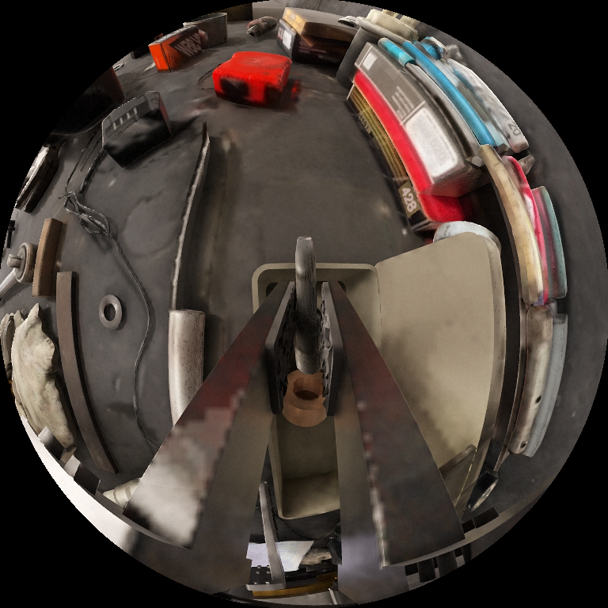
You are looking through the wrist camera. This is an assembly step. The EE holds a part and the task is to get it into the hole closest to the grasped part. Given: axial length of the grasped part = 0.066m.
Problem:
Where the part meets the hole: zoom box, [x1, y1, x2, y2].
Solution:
[190, 270, 380, 460]
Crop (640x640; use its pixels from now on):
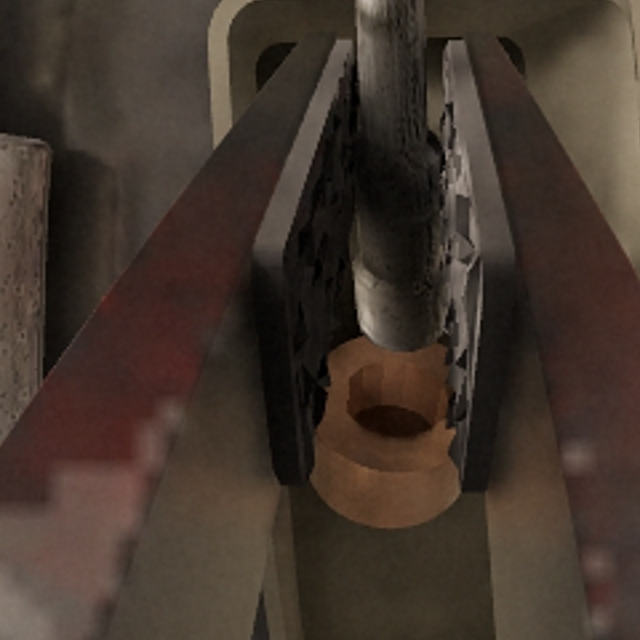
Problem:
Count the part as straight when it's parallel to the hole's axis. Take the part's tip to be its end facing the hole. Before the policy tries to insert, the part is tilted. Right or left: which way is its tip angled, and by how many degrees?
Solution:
Right, 5 degrees
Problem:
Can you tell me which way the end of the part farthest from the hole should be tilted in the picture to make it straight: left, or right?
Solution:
Right
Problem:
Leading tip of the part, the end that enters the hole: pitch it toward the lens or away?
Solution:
Toward the lens
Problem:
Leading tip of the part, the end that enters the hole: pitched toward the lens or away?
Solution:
Away
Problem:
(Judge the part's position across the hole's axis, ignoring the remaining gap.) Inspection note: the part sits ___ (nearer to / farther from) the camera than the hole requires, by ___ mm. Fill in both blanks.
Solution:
Farther from, 3.2 mm
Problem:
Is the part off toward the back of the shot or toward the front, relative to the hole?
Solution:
Toward the back
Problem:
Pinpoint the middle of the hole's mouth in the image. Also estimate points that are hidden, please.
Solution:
(395, 397)
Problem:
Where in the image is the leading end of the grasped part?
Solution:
(402, 319)
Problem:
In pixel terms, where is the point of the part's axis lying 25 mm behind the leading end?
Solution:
(398, 204)
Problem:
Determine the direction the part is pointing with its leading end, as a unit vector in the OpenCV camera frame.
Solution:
[0.04, 0.80, 0.60]
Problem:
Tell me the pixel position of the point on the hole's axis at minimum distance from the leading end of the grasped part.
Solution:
(403, 335)
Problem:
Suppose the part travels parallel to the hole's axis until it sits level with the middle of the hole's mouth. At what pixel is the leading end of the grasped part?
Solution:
(394, 382)
